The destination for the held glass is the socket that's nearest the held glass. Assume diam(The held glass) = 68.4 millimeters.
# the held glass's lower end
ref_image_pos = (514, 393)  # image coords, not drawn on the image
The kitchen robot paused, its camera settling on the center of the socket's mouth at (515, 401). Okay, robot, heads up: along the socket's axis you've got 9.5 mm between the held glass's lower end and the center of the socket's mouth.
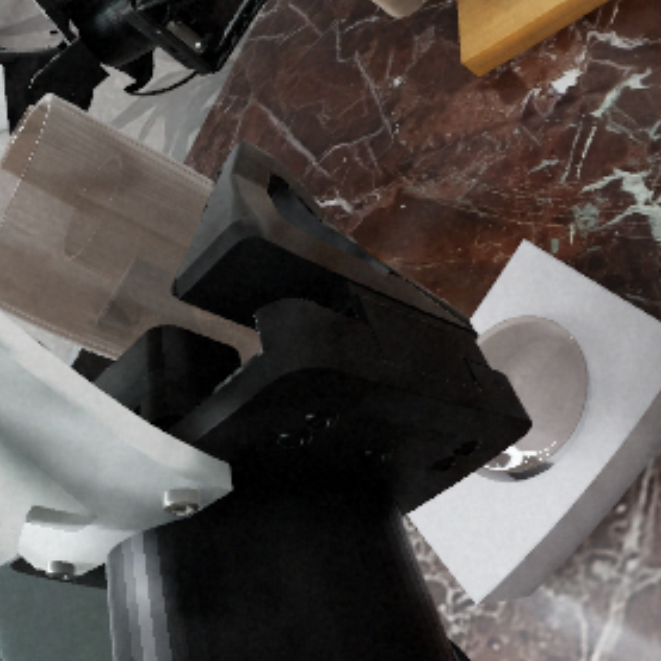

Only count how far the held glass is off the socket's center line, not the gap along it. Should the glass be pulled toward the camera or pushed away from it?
pushed
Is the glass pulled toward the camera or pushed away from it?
pulled
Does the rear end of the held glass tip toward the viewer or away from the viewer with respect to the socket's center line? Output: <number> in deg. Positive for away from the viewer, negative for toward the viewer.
-0.9
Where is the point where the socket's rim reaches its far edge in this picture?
(454, 383)
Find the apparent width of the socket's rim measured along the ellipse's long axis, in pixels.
167 px
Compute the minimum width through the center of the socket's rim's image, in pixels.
134 px
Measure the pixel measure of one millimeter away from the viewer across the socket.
1.9
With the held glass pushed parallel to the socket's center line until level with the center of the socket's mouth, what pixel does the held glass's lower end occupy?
(526, 396)
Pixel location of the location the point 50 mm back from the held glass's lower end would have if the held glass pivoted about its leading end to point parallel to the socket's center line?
(441, 371)
